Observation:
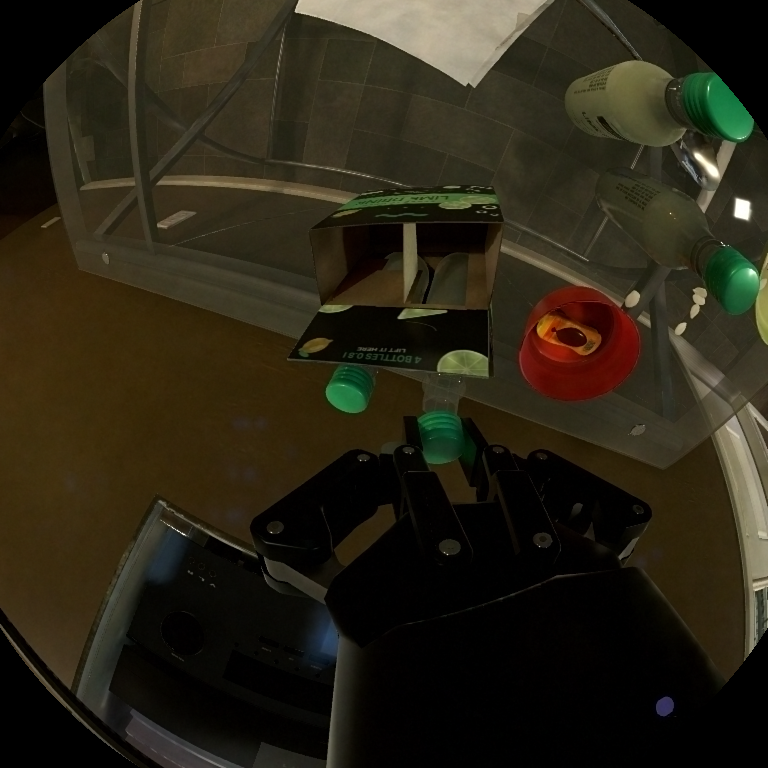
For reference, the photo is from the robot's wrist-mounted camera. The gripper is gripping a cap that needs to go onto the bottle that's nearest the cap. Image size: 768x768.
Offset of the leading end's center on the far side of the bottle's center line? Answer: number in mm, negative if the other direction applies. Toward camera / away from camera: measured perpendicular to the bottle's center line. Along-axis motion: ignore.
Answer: 4.6
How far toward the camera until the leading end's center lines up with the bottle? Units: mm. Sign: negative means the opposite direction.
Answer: 4.6
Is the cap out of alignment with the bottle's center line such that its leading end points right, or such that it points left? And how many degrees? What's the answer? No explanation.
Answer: 14° left
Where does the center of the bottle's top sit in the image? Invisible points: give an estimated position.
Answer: [439, 407]
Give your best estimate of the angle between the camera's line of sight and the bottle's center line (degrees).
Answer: 51
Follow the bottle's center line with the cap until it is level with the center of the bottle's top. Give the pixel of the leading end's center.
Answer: [440, 413]
